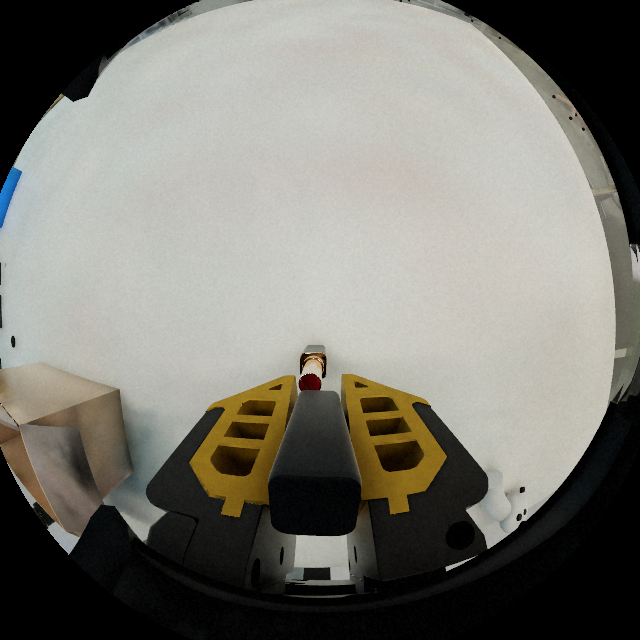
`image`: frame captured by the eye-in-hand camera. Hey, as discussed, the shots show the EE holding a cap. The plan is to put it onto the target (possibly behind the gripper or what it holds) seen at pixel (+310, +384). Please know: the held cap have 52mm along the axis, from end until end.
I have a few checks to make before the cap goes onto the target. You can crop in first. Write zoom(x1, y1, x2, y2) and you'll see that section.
zoom(260, 330, 390, 460)
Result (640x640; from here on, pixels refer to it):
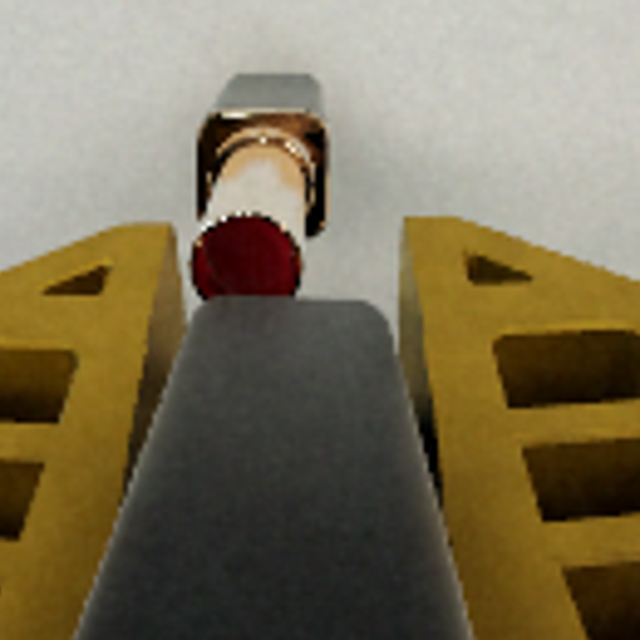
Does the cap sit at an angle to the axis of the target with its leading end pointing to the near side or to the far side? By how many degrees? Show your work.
Leading end at (287, 393)
30 mm back along its center line: (279, 587)
If it were straight, that would be at (279, 607)
The difference has a component of 19.5 px to the near side
At about 16.68 px/mm, that's 19.5 / 16.68 = 1.2 mm
Its rear end leans asin(1.2 / 30) = 2° that way, so its leading end points to the far side
Final answer: far side, 2°
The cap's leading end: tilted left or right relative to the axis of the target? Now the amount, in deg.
0°
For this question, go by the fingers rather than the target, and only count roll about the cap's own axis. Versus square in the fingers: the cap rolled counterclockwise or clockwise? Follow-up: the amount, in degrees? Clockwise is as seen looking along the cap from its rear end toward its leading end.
clockwise, 3°
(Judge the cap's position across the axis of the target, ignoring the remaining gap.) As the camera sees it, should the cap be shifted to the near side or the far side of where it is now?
the near side
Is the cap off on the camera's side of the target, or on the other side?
the other side
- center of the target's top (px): (246, 267)
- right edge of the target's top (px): (304, 273)
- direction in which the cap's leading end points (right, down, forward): [0.01, 0.04, 1.00]
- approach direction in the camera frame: [0.01, 0.01, 1.00]
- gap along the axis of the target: 9.7 mm
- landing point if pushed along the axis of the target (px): (289, 350)
